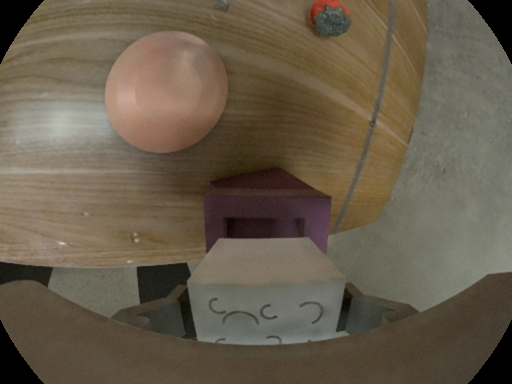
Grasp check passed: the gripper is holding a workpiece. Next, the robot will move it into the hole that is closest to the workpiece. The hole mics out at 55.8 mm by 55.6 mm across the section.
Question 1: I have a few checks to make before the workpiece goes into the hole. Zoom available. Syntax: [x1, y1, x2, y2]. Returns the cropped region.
[90, 124, 350, 384]
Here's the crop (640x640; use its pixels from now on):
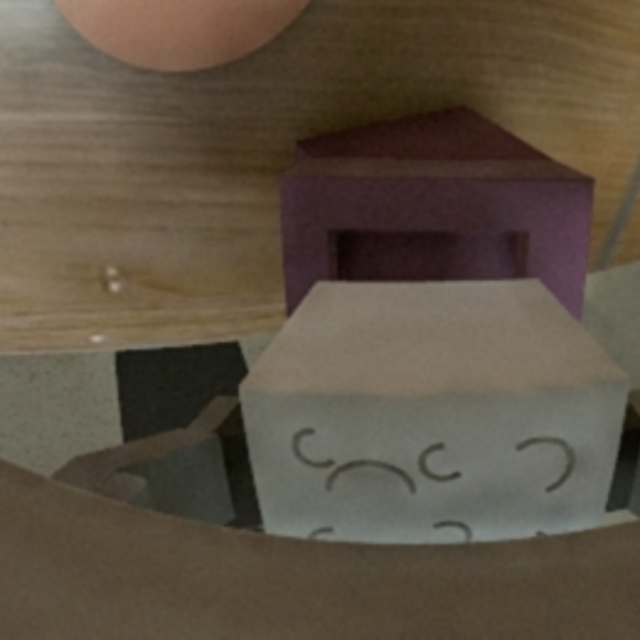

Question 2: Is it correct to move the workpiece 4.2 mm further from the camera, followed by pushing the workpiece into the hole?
Not yet. That move goes the wrong way. Swing the workpiece's back end 5.7 degrees further from the camera, pivoting on its leading end. Shift the workpiece 4.2 mm nearer to the camera. Then push it straight in.
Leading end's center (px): (428, 381)
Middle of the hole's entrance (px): (426, 323)
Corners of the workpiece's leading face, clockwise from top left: (315, 280), (539, 277), (525, 459), (329, 462)
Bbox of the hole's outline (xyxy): [327, 228, 529, 399]
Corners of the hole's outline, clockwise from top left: (327, 228), (529, 230), (513, 399), (335, 398)
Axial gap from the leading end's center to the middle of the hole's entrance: 24.4 mm
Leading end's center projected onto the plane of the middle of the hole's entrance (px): (426, 336)
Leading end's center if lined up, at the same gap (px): (429, 367)
